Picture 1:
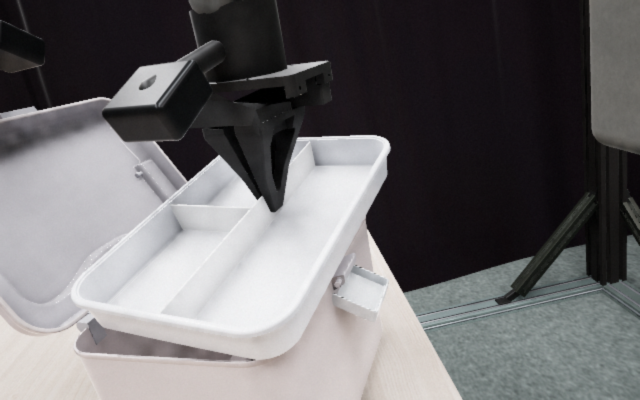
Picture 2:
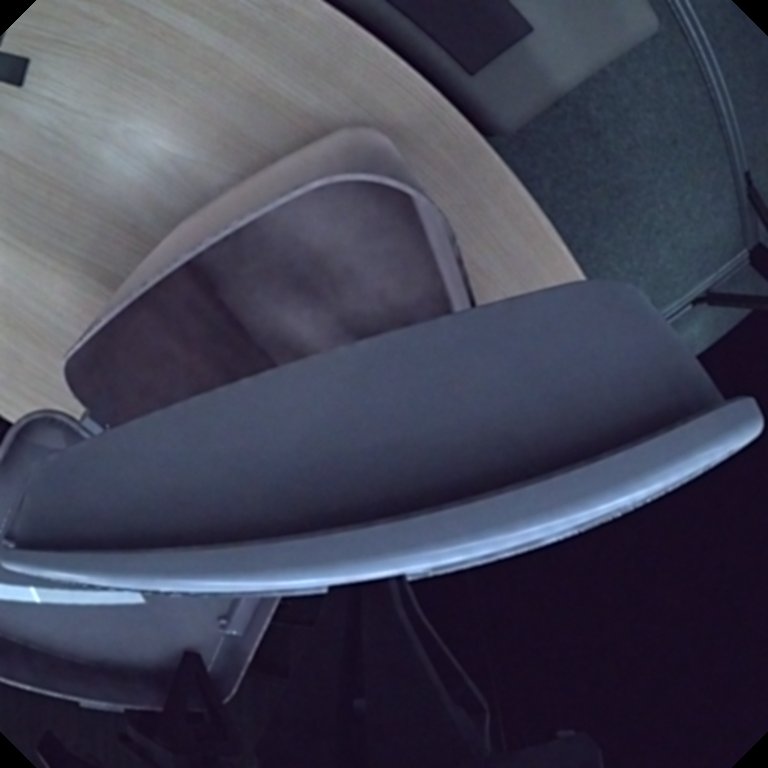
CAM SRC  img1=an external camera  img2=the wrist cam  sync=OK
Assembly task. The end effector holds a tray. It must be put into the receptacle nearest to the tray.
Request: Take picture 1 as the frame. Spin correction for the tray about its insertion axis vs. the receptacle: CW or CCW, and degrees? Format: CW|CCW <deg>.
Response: CCW 6
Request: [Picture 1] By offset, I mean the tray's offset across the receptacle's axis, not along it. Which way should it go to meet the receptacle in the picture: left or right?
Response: Left
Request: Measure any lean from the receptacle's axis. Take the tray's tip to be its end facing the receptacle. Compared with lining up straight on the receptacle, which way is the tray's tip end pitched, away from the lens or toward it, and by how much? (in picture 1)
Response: Away from the lens, 11°
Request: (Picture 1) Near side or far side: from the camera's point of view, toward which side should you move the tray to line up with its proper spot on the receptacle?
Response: Far side
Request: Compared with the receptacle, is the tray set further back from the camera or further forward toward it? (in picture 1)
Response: Further forward
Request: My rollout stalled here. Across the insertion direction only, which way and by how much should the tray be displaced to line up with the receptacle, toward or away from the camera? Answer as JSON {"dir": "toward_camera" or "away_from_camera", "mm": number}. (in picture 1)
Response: {"dir": "away_from_camera", "mm": 13.0}
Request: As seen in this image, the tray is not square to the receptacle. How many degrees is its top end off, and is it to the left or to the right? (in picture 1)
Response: 4 degrees, to the left
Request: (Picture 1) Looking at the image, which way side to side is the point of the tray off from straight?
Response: Right
